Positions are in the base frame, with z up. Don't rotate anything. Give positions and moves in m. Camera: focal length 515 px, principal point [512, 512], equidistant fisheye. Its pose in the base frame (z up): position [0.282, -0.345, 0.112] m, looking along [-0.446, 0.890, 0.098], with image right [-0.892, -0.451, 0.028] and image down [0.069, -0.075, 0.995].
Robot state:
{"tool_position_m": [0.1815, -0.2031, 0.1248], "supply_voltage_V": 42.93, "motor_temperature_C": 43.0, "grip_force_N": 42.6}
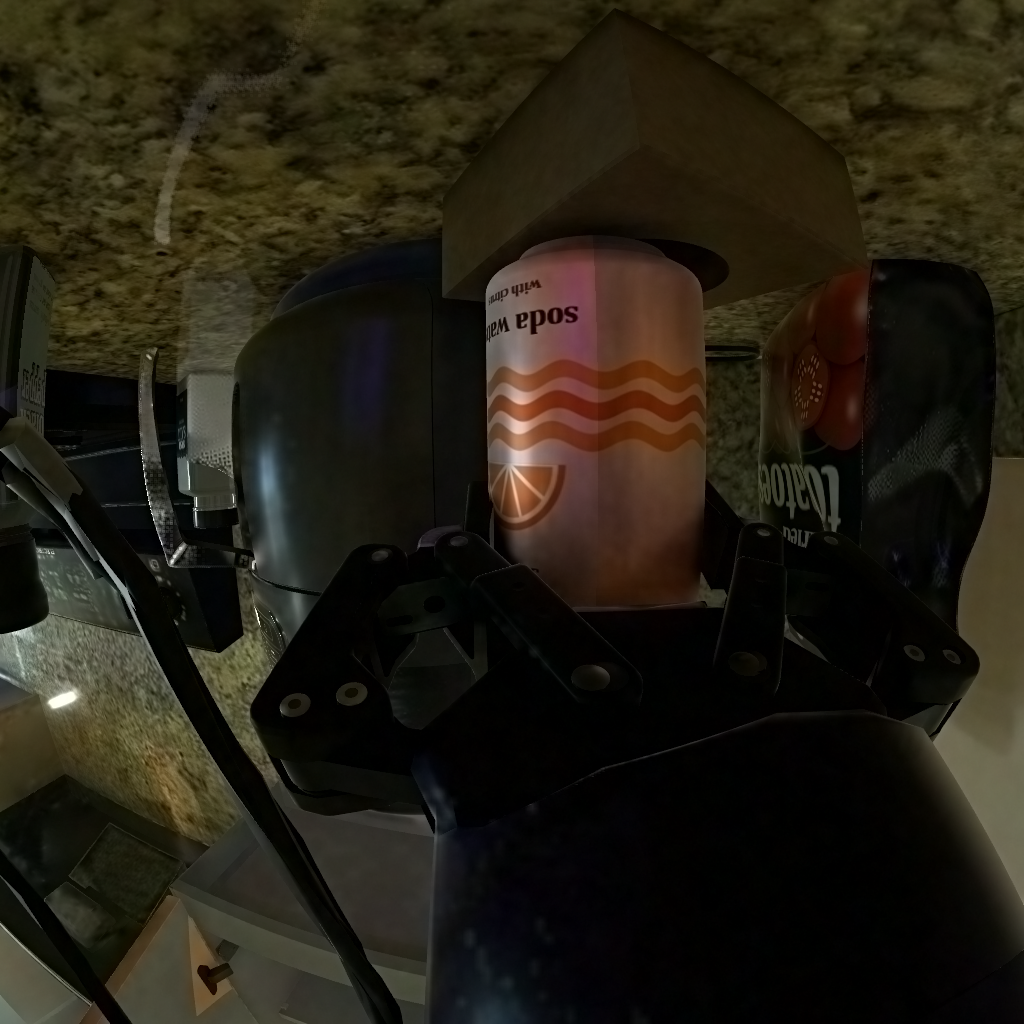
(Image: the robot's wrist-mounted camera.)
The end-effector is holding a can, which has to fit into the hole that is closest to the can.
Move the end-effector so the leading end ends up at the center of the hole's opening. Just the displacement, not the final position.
[-0.0262, 0.0100, -0.0031]
